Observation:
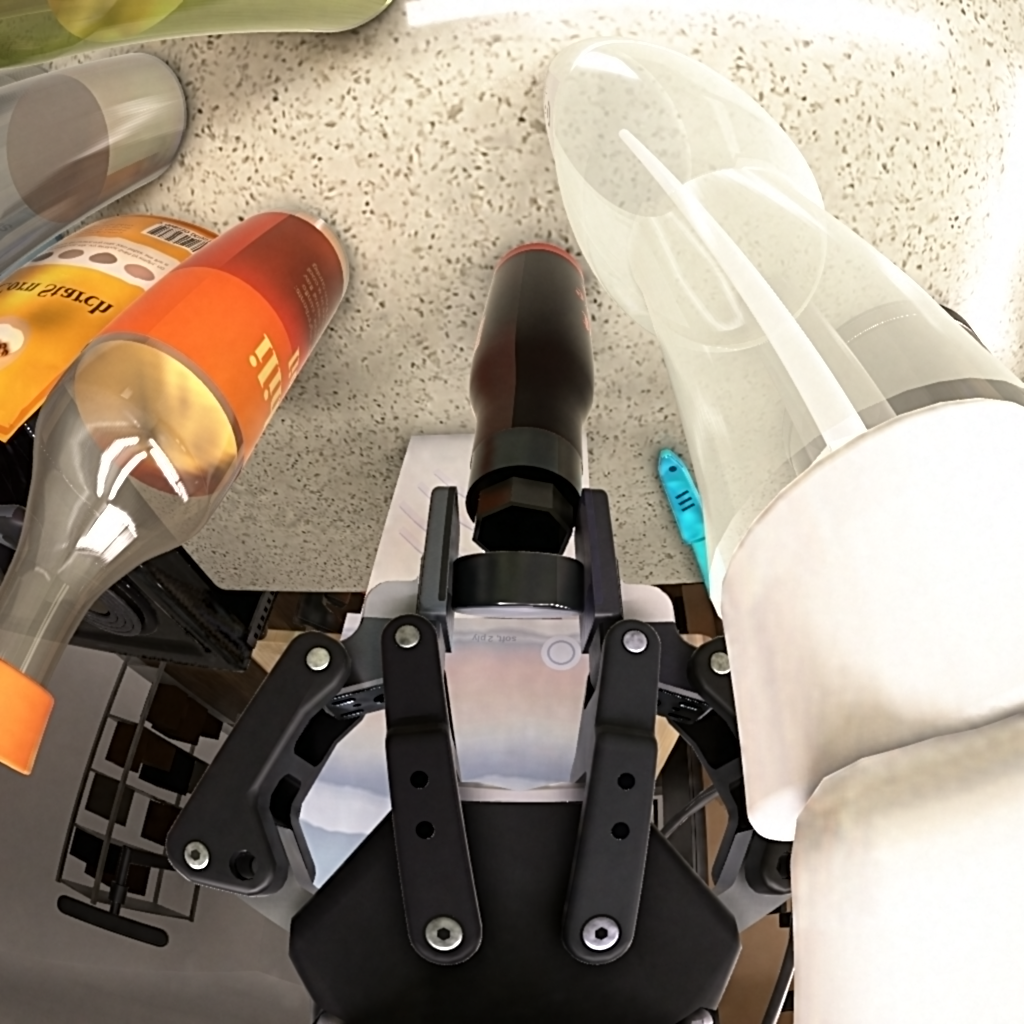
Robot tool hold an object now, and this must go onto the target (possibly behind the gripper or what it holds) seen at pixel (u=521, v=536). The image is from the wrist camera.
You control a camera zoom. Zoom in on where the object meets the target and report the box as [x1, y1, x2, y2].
[380, 450, 580, 650]
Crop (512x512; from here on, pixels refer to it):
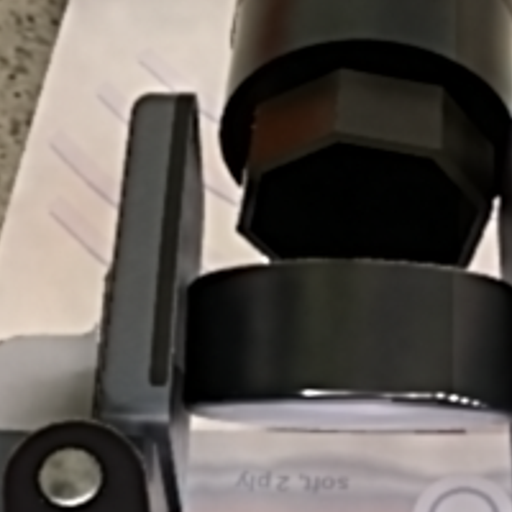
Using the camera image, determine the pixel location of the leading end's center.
(354, 290)
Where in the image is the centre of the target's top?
(363, 220)
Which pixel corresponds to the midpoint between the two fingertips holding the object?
(353, 148)
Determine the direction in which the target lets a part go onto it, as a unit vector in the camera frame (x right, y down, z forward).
[0.07, -0.75, 0.66]
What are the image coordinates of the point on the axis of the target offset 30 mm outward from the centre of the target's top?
(345, 478)
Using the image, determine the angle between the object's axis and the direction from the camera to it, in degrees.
80°
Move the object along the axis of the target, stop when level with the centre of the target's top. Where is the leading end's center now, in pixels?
(360, 202)
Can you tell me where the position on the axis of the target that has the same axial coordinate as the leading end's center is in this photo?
(357, 307)
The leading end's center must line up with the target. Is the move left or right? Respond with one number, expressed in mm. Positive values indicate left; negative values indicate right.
0
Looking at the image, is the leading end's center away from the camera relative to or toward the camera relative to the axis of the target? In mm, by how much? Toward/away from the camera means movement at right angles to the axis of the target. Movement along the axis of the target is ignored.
Toward, 3 mm
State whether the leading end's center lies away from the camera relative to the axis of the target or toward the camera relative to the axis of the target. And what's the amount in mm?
Toward, 3 mm
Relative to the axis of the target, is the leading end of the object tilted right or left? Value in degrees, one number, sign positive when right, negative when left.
-3
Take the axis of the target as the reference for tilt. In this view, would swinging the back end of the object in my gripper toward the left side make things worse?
No
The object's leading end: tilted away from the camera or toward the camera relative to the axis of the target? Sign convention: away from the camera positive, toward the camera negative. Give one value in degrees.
-26
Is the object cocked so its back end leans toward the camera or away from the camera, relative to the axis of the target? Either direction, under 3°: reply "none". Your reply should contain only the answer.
Away
